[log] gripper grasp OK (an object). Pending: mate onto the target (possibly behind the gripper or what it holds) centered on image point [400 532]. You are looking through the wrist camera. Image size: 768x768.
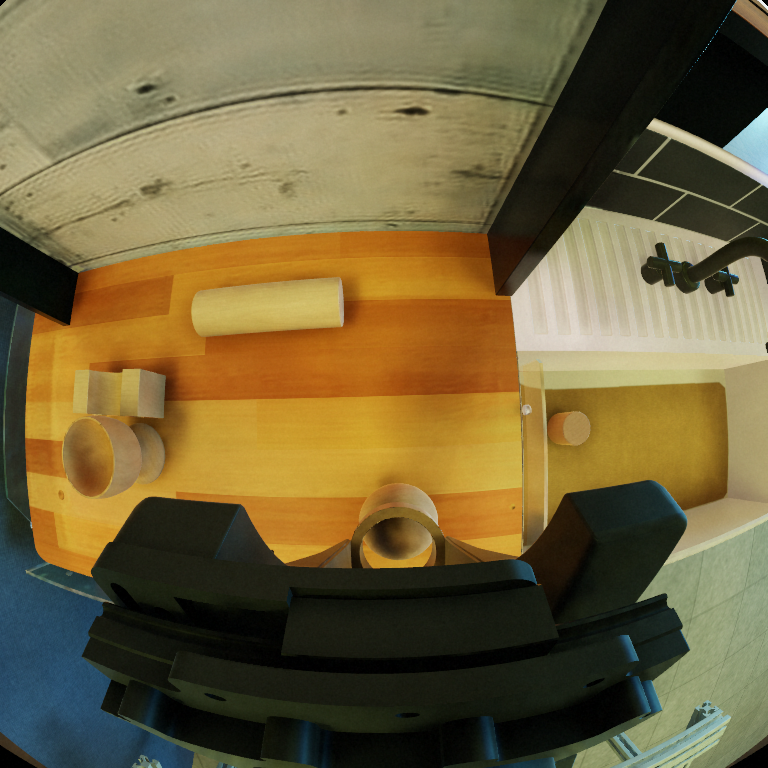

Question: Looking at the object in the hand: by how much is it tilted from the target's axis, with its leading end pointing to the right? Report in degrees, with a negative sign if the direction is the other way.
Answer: +1
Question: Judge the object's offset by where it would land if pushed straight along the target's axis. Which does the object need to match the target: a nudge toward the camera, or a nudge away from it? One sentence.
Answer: It needs a nudge toward the camera.
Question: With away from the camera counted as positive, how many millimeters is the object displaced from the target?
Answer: 5 mm
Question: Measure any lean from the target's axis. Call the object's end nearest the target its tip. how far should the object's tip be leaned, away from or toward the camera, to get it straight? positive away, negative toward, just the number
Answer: -4°
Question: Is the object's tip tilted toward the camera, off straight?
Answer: No.
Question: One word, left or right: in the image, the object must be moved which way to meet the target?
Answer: right
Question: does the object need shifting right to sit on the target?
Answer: yes
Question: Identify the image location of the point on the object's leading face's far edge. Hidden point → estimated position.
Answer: (405,585)
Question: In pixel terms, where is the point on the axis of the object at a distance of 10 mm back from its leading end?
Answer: (397,550)
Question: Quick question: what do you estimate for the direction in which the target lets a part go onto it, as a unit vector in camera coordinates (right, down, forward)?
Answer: [-0.01, 0.12, 0.99]
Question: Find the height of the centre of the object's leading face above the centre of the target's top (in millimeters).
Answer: 3
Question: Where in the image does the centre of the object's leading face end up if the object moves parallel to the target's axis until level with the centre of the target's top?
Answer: (397,543)
